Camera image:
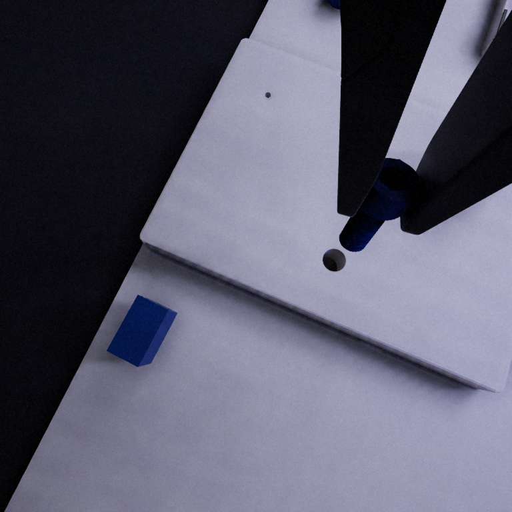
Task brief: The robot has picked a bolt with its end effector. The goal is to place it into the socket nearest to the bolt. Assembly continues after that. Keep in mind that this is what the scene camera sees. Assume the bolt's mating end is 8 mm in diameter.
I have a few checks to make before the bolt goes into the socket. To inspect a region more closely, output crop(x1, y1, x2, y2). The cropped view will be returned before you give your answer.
crop(260, 170, 420, 330)
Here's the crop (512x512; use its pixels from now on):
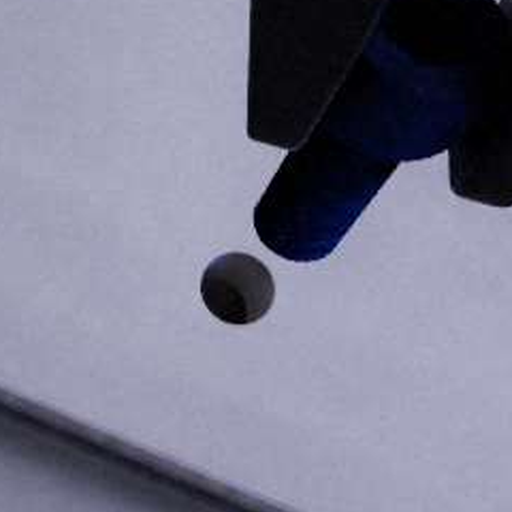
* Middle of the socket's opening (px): x=237, y=288
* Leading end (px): x=294, y=227
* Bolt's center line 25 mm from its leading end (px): x=410, y=57
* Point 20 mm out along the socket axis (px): x=280, y=249
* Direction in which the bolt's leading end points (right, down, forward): [-0.10, 0.46, 0.88]
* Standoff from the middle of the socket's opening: 36 mm
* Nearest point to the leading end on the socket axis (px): x=326, y=207
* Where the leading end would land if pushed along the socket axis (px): x=213, y=303
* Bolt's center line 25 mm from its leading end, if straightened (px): x=393, y=135

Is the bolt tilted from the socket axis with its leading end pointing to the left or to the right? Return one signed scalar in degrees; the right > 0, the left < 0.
-5

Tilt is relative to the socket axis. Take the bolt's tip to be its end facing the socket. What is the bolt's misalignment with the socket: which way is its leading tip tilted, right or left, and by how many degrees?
Left, 5 degrees

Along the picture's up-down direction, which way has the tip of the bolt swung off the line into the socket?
Downward

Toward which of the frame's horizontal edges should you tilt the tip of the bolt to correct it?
Toward the top edge

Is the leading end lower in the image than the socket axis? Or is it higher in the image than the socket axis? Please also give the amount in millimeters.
Lower, 2 mm

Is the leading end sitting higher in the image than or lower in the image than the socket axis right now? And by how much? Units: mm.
Lower, 2 mm
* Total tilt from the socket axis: 15 deg
